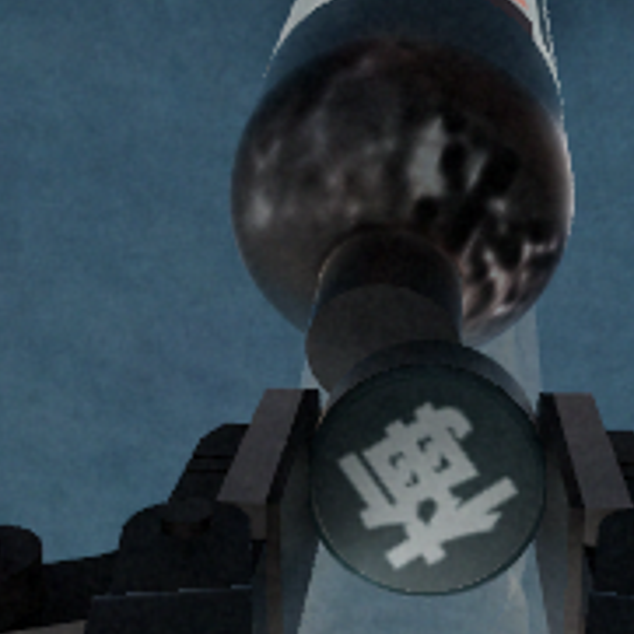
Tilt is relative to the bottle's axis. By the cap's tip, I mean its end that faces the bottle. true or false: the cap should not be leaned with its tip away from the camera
true
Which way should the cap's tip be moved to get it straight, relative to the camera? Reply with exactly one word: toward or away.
toward
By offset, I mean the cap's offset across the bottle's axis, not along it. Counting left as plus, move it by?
7.4 mm
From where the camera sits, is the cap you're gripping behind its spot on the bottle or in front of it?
In front
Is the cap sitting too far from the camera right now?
No
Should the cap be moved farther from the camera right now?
Yes
